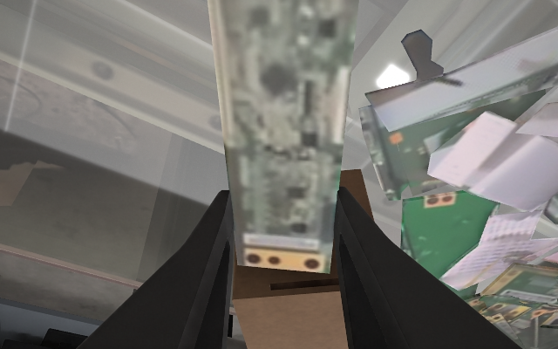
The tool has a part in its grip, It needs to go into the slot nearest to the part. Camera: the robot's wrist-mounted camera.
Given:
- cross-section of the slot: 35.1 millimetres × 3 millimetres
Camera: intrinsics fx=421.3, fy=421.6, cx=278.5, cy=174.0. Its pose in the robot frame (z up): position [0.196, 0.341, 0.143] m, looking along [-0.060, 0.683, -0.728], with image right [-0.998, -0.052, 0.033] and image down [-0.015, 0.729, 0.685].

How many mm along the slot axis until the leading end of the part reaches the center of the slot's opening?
12.3 mm

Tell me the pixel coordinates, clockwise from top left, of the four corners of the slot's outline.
[269, 283], [359, 276], [360, 283], [269, 290]

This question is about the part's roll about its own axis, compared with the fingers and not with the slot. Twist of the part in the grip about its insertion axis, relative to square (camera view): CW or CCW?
CW

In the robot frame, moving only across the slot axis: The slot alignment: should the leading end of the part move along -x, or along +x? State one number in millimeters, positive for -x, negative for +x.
11.1

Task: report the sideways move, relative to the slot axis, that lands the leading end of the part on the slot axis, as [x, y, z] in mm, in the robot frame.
[-11.1, -1.6, 0.1]

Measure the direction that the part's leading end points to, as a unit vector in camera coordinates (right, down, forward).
[0.01, 0.77, 0.64]

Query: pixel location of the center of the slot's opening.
[314, 283]

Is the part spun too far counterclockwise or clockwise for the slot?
Clockwise

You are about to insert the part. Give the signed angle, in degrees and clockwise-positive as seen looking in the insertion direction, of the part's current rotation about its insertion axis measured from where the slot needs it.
+9°

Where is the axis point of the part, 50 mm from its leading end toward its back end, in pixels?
[282, 160]

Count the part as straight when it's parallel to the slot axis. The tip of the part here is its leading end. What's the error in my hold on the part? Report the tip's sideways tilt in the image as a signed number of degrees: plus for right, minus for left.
-5°

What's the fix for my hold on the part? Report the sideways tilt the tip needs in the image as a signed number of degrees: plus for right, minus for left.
5°

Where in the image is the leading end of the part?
[283, 267]

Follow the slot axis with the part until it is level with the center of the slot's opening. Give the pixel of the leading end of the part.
[286, 285]

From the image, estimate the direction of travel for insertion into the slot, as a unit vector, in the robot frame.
[-0.14, 0.99, 0.00]

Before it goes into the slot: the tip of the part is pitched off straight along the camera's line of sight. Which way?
Toward the lens

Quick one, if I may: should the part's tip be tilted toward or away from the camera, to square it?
Away
